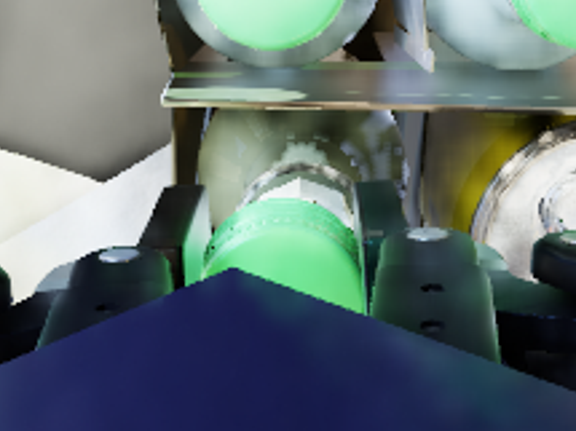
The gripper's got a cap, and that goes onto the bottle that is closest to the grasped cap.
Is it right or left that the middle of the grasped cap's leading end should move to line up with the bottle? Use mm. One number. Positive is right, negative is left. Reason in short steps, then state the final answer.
Leading end at (283, 275), bottle at (302, 254)
Gap along the axis ≈ 12.8 mm
Pushed straight on, it lands at (284, 252)
Its miss has a component of 17.8 px left
Scale that way ≈ 5.96 px/mm
Offset = 17.8 / 5.96 = 3.0 mm
=> 3.0

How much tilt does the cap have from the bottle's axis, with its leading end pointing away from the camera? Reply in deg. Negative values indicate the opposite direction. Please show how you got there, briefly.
Leading end at (283, 275)
10 mm back along its center line: (282, 295)
If it were straight, that would be at (282, 296)
The difference has a component of 0.1 px closer to the camera
At about 6.57 px/mm, that's 0.1 / 6.57 = 0.0 mm
Its tail end leans asin(0.0 / 10) = 0° that way
=> 0
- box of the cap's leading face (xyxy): [202, 195, 364, 353]
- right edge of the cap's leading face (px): (365, 277)
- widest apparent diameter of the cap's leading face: 163 px
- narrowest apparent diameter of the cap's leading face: 157 px
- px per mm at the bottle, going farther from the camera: 5.8
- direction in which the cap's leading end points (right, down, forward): [-0.03, -0.11, 0.99]
